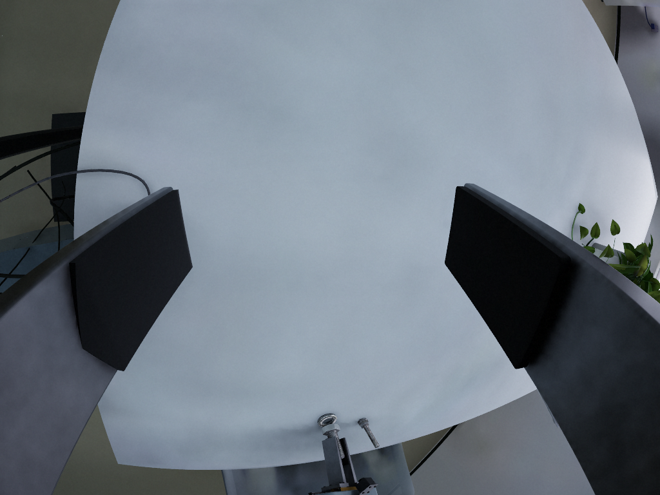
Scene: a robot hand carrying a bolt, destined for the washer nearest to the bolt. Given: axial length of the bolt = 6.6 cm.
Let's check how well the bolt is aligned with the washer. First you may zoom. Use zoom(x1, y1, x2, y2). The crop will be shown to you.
zoom(280, 370, 380, 470)
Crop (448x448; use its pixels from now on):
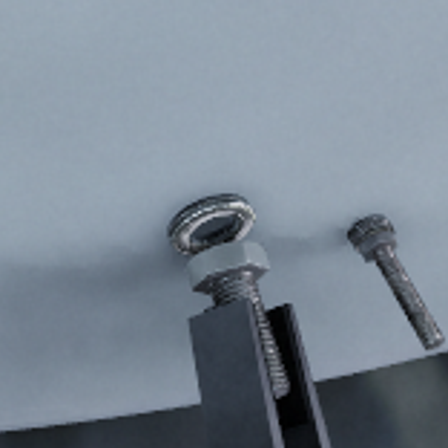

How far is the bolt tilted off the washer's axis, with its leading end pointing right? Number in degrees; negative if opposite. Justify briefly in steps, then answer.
Leading end at (223, 255)
10 mm back along its center line: (229, 276)
If it were straight, that would be at (232, 273)
The difference has a component of 3.0 px left
At about 2.43 px/mm, that's 3.0 / 2.43 = 1.2 mm
Its tail end leans asin(1.2 / 10) = 7° that way, so its leading end points right
So: +7

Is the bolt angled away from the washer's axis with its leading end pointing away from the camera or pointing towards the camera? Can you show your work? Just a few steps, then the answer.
If it were straight, the bolt would be seen about 61° from end-on
It's seen about 70° from end-on
Its tail end leans 70 - 61 = 9° away from the camera, so its leading end points towards the camera
So: towards

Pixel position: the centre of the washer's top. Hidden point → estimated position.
(214, 231)

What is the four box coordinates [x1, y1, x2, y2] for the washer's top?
[172, 204, 256, 256]

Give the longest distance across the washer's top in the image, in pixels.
89

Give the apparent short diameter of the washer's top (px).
43

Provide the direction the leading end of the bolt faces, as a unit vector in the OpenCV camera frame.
[-0.27, -0.56, 0.79]

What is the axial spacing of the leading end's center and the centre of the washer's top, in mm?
3.8

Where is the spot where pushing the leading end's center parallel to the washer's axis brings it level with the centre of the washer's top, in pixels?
(219, 248)
